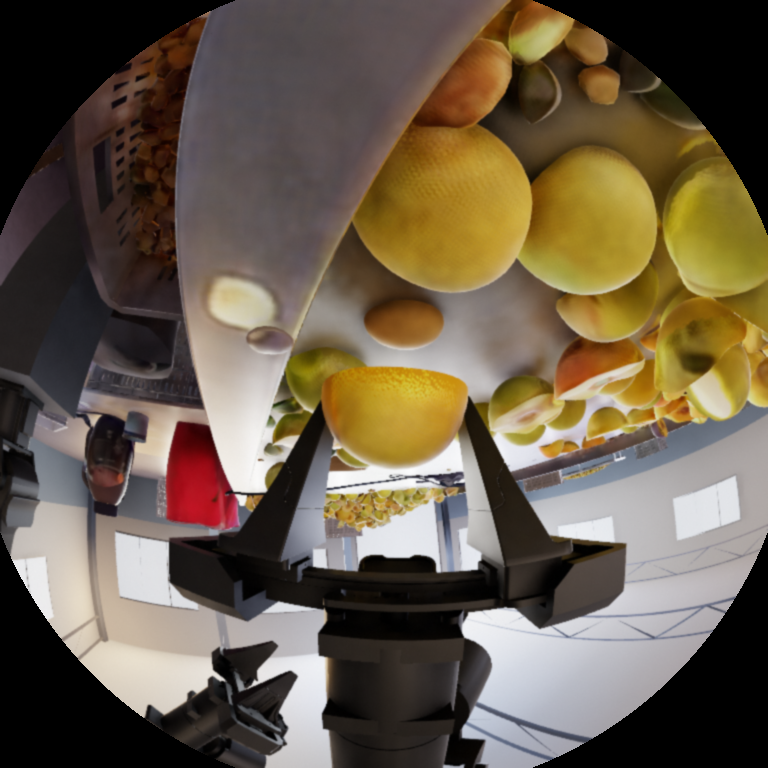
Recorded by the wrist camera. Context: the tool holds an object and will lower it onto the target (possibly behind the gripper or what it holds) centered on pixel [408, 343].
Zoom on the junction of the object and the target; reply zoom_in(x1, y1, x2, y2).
zoom_in(280, 330, 500, 550)
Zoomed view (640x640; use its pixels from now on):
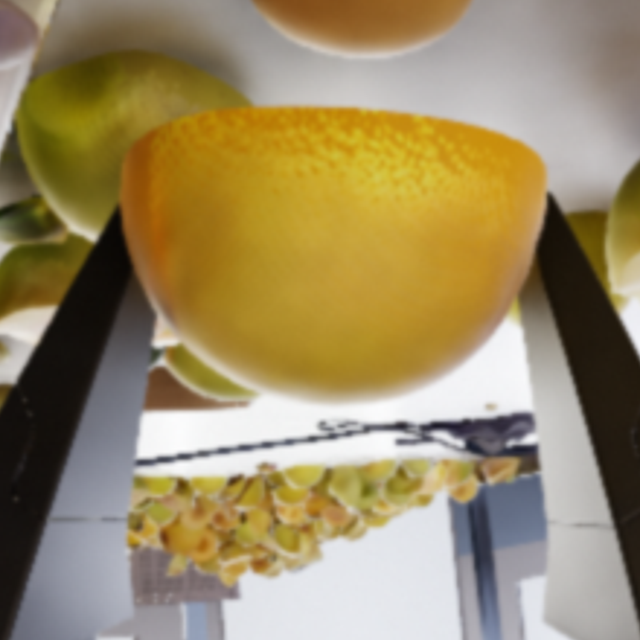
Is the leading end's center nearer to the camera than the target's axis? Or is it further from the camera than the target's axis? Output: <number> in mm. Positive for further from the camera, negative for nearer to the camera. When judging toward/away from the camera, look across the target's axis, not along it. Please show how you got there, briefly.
Leading end at [336, 189], target at [372, 39]
Gap along the axis ≈ 20.5 mm
Pushed straight on, it lands at [324, 75]
Its miss has a component of 29.7 px further from the camera
Scale that way ≈ 3.3 px/mm
Offset = 29.7 / 3.3 = 9.0 mm
Final answer: 9.0
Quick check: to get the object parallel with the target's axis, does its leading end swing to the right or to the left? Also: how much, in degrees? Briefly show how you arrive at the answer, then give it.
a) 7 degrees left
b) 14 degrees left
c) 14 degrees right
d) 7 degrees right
Leading end at [336, 189]
30 mm back along its center line: [330, 383]
If it were straight, that would be at [356, 382]
The difference has a component of 25.9 px to the left
At about 7.03 px/mm, that's 25.9 / 7.03 = 3.7 mm
Its back end leans asin(3.7 / 30) = 7° that way, so its leading end points to the right
Final answer: a
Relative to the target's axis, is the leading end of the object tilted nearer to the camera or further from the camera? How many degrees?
0 degrees
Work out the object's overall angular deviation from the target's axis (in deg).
7 degrees
